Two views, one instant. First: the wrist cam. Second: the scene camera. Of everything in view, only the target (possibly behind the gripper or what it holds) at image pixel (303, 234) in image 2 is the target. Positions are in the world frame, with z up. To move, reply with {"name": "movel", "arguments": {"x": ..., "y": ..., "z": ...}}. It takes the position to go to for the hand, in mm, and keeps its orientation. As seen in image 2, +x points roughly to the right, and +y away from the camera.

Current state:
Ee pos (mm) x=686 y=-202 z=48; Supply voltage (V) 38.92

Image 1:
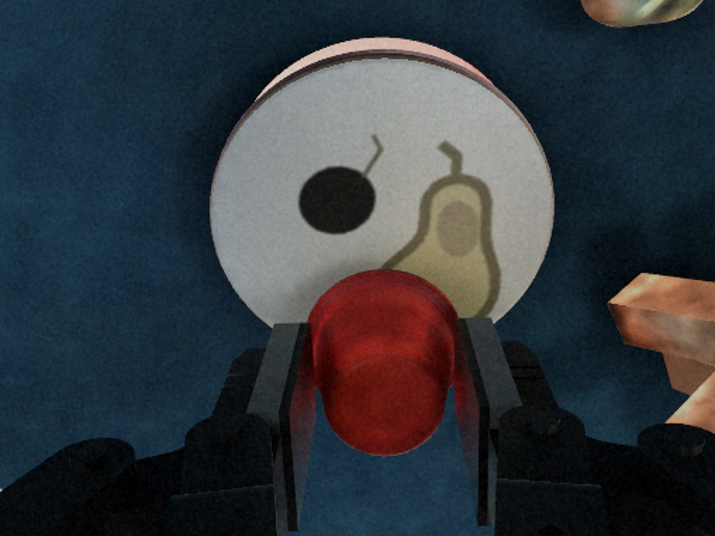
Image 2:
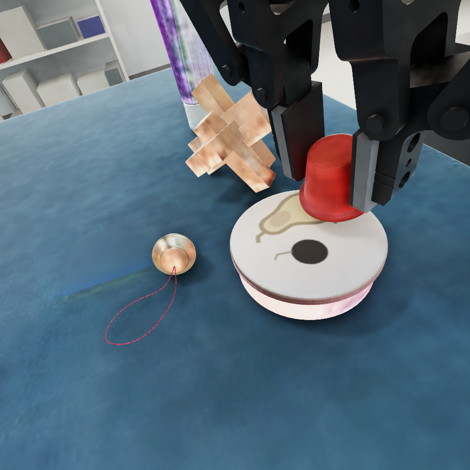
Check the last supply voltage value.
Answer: 38.92 V
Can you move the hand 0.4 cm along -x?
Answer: {"name": "movel", "arguments": {"x": 682, "y": -202, "z": 48}}
